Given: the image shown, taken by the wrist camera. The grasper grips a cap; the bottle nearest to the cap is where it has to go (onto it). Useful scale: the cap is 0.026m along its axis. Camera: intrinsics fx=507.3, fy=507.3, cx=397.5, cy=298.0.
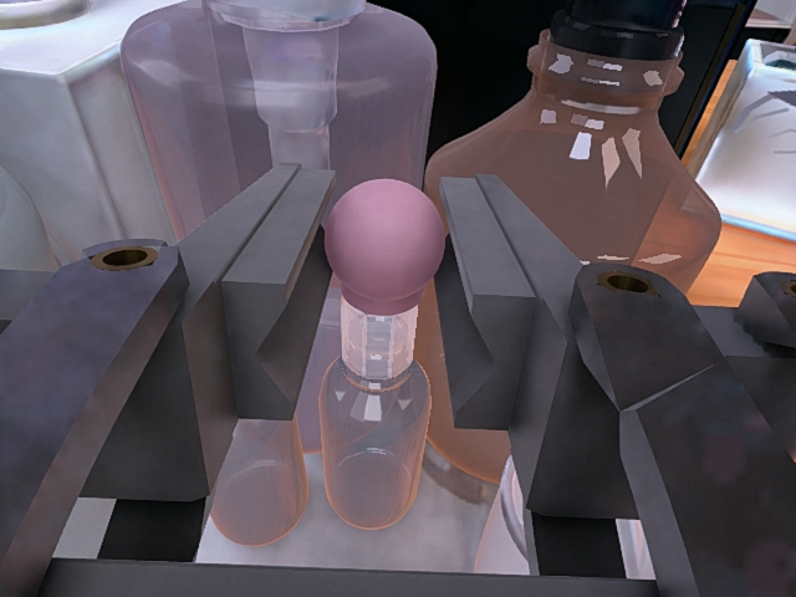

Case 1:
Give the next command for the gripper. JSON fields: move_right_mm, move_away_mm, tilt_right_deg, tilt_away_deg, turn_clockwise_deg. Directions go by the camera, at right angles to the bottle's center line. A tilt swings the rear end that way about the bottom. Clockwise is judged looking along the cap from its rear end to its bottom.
{"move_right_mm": -0.4, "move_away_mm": -0.1, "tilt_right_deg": 0, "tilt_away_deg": 0, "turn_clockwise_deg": 0}

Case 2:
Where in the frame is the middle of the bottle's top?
(380, 292)

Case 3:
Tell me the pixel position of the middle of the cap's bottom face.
(382, 287)

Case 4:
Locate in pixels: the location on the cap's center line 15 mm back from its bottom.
(385, 232)

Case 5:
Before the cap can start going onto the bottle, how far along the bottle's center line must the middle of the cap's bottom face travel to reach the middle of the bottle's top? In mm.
2 mm

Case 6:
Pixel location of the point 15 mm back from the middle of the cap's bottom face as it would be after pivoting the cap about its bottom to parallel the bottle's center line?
(385, 232)

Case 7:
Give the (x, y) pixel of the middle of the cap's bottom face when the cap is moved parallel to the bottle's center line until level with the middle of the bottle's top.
(382, 292)

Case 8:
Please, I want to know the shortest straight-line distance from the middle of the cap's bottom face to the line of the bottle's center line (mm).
0
